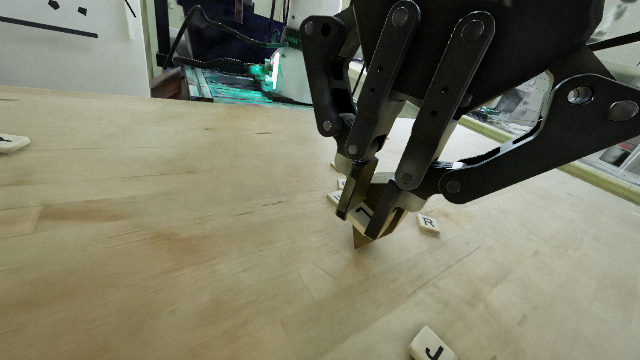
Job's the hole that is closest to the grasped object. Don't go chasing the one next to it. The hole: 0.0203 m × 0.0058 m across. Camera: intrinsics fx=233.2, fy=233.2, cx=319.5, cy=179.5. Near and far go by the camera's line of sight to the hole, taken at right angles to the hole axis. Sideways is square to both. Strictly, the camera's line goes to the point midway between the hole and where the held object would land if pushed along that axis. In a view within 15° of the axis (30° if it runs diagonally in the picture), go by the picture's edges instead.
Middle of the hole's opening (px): (375, 207)
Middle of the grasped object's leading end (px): (369, 210)
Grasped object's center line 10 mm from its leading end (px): (362, 217)
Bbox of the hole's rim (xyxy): [360, 195, 391, 219]
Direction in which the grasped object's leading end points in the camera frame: [0.60, -0.28, 0.75]
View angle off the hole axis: 34.1 deg
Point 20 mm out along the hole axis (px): (360, 220)
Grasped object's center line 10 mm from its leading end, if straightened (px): (361, 217)
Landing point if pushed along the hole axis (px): (370, 210)
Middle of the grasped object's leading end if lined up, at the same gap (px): (374, 208)
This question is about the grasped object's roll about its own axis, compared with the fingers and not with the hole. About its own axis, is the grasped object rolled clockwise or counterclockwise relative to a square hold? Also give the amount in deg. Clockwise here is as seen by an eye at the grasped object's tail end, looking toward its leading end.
14.2 deg clockwise
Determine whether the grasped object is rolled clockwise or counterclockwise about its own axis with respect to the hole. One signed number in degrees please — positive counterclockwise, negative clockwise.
-13.3
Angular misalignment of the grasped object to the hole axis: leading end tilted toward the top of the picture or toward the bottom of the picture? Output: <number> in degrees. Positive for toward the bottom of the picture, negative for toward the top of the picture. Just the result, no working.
-0.2
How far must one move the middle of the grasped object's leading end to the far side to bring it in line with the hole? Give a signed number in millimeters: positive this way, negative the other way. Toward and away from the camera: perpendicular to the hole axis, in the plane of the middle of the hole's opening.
-4
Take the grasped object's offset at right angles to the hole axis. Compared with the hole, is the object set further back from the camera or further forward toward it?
Further back
